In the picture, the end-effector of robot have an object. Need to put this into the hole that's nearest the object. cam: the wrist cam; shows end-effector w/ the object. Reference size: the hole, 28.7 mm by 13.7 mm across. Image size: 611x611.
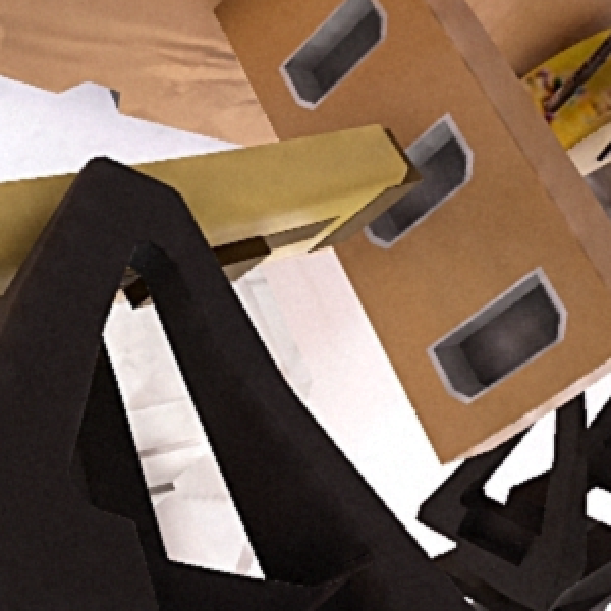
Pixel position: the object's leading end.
[368, 185]
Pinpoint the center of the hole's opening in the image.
[412, 185]
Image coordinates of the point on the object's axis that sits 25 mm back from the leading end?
[298, 202]
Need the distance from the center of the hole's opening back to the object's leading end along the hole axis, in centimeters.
1.51
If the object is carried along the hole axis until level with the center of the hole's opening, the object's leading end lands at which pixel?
[410, 187]
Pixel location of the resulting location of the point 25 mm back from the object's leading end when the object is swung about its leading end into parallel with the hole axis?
[286, 182]
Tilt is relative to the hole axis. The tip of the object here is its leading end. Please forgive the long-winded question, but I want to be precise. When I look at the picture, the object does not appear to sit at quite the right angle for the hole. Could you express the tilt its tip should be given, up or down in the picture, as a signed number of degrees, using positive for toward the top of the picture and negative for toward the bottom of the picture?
-8°
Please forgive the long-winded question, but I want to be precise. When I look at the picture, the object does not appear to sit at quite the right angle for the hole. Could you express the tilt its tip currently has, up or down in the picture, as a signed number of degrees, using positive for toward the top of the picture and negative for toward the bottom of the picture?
+8°
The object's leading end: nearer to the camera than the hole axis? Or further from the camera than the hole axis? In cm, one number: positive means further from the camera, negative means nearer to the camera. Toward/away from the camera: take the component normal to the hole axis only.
0.04
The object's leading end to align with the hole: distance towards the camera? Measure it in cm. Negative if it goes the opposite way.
0.04
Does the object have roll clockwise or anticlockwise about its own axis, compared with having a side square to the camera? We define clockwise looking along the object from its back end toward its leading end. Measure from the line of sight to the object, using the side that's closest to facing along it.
Anticlockwise
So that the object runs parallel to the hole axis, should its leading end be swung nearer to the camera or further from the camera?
Nearer
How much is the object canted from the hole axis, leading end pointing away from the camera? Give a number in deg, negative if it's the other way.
7
